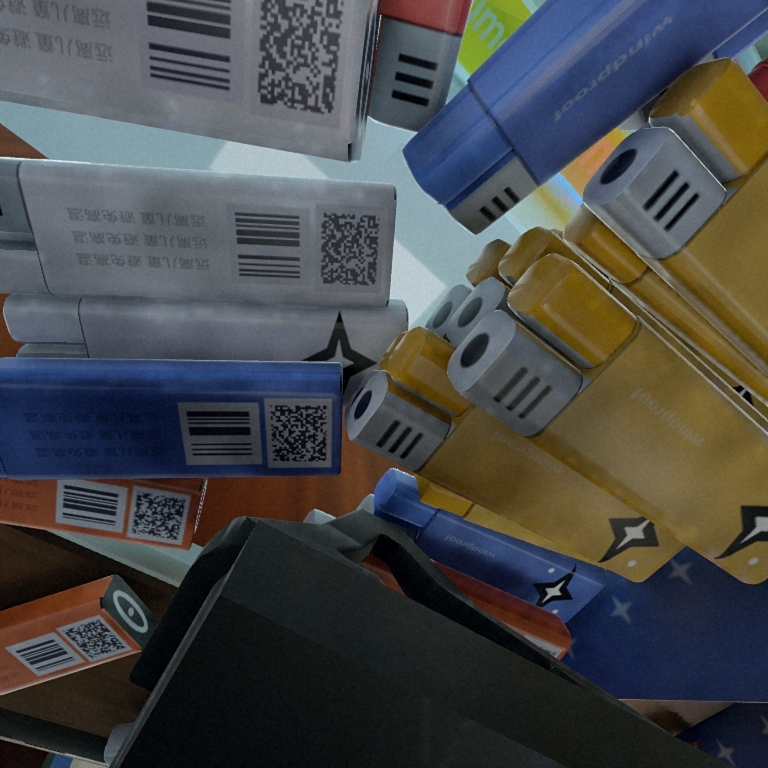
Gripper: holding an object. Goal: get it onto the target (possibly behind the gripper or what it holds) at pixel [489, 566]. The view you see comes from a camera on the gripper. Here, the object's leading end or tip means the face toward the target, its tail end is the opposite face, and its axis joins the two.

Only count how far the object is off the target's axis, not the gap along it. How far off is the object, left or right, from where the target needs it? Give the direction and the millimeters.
21.2 mm left
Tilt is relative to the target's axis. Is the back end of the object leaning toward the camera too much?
Yes
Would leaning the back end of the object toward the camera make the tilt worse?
Yes
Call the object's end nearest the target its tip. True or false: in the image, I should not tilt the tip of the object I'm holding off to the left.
True
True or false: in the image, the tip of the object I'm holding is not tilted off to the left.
False
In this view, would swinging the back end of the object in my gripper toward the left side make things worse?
No
